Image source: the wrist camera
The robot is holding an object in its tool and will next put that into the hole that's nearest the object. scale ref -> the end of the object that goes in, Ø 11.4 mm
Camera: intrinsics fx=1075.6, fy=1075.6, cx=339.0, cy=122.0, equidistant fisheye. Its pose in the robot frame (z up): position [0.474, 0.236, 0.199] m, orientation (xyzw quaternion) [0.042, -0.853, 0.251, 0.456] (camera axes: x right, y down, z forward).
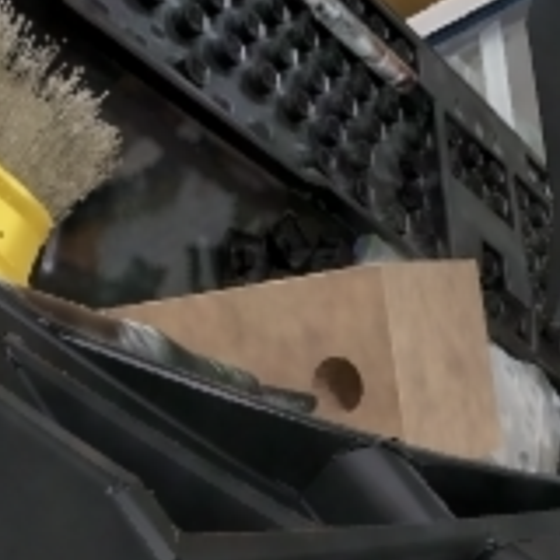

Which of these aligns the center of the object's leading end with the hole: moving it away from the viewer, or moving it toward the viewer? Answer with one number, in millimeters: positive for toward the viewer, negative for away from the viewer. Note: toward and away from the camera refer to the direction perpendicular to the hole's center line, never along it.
-0.1

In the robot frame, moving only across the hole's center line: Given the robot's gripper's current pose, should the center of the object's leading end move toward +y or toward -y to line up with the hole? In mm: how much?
-y, 2.3 mm

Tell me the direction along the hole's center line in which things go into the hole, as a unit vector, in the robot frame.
[-0.98, -0.22, 0.00]

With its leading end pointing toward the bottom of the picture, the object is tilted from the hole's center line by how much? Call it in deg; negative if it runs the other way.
10

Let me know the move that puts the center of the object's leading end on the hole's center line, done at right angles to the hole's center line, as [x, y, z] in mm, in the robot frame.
[0.5, -2.3, 0.1]

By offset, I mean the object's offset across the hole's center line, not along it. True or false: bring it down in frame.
False

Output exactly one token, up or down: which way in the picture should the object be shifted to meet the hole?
up
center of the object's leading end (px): (308, 403)
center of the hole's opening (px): (337, 386)
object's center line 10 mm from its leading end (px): (281, 399)
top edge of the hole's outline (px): (331, 356)
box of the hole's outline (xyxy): [312, 357, 362, 415]
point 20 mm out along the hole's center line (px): (283, 396)
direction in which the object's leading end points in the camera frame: [0.52, 0.29, 0.80]
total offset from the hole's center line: 2.4 mm
